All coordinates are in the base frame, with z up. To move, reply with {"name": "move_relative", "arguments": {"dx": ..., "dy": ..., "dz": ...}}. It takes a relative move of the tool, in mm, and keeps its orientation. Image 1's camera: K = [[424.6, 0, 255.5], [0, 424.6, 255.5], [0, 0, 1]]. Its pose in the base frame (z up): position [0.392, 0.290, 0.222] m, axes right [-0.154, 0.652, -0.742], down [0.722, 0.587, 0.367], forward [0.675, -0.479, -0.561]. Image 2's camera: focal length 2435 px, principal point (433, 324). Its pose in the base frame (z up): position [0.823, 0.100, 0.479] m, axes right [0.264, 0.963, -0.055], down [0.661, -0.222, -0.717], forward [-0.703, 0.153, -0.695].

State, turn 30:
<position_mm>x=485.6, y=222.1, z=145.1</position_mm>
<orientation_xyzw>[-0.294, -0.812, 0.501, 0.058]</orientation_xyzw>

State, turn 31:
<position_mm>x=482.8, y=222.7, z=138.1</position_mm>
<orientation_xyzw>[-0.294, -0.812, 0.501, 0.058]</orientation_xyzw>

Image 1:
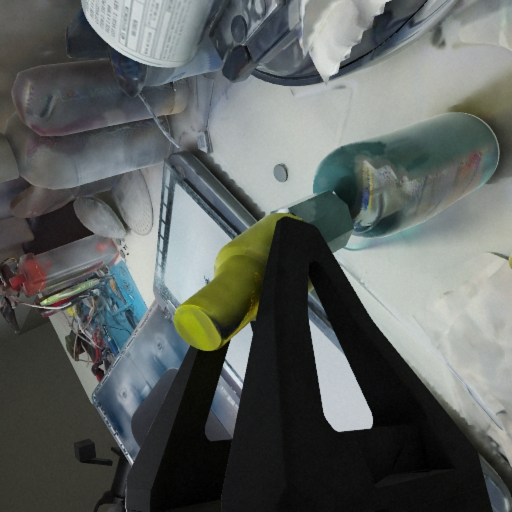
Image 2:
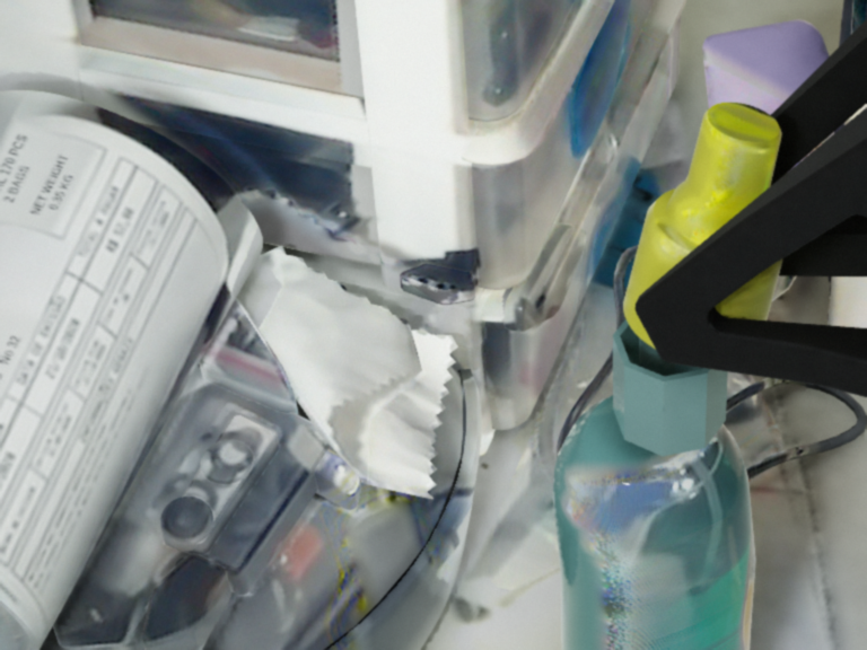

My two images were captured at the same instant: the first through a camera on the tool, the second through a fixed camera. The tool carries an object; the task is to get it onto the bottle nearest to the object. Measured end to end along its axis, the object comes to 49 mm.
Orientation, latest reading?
[-0.294, -0.812, 0.501, 0.058]

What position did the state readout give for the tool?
x=482.8, y=222.7, z=138.1

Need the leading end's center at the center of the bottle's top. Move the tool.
{"name": "move_relative", "arguments": {"dx": 0.1, "dy": -4.6, "dz": -3.4}}
